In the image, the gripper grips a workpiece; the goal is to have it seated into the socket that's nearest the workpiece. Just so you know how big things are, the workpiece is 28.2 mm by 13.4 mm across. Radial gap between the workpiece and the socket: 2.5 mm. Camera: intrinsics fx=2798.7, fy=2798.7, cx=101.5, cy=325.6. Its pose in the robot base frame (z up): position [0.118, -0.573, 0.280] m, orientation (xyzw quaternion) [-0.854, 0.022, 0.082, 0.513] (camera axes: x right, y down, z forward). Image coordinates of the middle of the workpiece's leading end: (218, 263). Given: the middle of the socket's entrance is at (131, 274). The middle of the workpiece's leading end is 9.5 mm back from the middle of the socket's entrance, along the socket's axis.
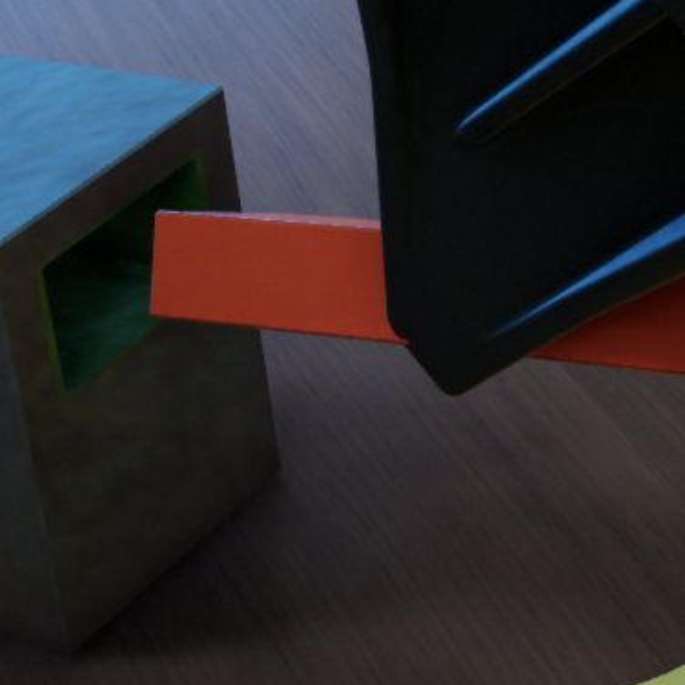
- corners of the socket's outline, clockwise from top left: (41, 267), (194, 157), (213, 280), (66, 395)
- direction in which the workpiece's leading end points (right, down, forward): [-0.76, -0.09, 0.64]
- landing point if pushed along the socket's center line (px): (159, 252)
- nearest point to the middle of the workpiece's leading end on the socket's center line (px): (190, 285)
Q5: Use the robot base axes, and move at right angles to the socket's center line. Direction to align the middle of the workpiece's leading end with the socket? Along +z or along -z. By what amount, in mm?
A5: 0 mm
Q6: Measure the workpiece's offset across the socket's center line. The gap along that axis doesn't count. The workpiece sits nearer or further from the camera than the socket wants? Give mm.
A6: Further, 5 mm.
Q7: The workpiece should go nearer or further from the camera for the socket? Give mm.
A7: Nearer, 5 mm.
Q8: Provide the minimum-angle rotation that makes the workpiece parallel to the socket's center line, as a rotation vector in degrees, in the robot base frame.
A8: [3, 4, 1]
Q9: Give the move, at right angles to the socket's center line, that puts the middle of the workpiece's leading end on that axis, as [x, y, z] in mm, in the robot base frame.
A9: [-3.6, -5.3, 0.0]
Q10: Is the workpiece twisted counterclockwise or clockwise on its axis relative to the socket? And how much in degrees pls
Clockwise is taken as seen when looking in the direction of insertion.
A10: 26.0° clockwise
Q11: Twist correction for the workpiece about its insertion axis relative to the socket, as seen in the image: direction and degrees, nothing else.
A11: counterclockwise 26.0°
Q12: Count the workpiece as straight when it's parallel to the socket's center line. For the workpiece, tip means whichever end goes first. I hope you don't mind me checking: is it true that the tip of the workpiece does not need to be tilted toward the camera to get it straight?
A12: No
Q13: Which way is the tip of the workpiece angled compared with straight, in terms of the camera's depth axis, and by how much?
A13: Away from the camera, 3.4°
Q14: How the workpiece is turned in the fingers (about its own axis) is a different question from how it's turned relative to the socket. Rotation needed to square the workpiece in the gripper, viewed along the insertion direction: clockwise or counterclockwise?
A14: Counterclockwise
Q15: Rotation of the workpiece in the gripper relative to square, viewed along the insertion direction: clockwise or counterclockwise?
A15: Clockwise
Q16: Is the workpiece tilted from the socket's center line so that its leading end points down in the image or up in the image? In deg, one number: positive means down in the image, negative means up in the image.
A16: 4.2
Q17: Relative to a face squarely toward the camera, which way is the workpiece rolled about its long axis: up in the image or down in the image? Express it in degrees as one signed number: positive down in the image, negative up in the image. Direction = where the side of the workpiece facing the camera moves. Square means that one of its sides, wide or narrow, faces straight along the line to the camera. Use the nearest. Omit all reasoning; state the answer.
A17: 3.3
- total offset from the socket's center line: 6 mm
